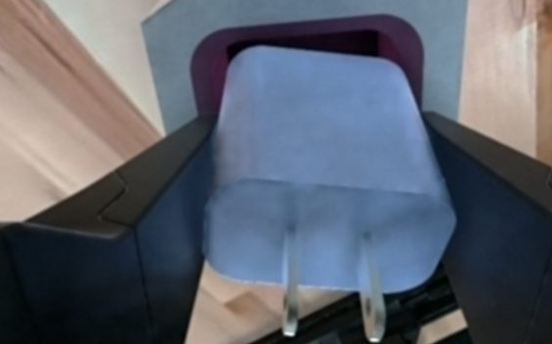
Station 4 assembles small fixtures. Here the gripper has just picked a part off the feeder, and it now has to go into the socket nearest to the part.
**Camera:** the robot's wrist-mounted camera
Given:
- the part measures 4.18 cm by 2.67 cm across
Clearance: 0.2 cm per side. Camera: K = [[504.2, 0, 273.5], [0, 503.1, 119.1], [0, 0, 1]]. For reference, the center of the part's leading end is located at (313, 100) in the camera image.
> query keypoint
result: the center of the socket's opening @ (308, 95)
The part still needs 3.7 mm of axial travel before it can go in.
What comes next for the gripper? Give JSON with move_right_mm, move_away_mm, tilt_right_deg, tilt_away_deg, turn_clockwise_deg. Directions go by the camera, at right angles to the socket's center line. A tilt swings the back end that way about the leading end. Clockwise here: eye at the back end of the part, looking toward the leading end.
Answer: {"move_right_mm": -1.1, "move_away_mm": 0.1, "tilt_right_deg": 2, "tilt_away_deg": -9, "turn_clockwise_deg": -12}

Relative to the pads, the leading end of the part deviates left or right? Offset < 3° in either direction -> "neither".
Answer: neither

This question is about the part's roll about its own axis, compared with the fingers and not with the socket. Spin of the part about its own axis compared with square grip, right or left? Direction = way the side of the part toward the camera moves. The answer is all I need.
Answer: Right

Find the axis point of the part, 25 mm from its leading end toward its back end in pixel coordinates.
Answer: (319, 171)

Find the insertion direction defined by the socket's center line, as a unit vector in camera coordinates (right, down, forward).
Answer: [0.01, -0.46, 0.89]

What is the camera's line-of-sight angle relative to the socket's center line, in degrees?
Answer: 25.0

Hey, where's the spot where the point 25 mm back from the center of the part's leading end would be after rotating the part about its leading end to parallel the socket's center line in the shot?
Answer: (321, 155)

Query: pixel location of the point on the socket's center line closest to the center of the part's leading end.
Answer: (308, 101)

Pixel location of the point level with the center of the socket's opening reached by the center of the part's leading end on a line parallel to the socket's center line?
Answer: (312, 94)
